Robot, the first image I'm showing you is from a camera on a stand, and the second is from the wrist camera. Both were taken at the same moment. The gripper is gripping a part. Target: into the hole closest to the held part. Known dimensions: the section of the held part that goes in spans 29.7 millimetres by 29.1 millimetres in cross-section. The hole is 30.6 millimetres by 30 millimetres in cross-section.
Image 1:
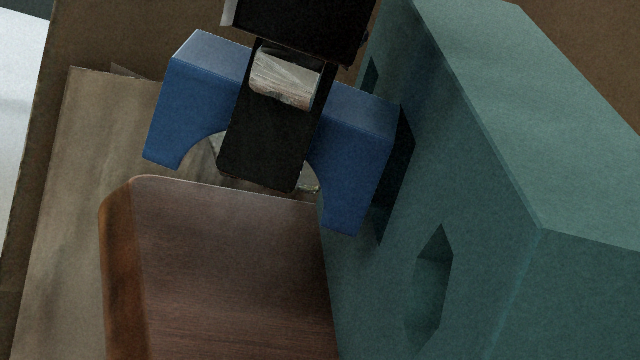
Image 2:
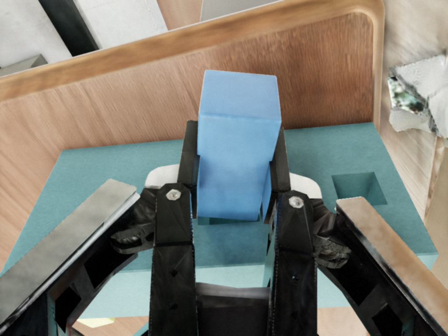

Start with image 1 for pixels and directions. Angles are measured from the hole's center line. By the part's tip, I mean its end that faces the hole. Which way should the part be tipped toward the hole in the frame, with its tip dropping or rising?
rising

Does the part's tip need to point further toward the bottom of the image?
No

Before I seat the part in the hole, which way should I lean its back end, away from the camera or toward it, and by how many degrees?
Toward the camera, by 9 degrees.

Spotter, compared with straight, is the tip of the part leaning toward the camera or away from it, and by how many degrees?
Toward the camera, 9°
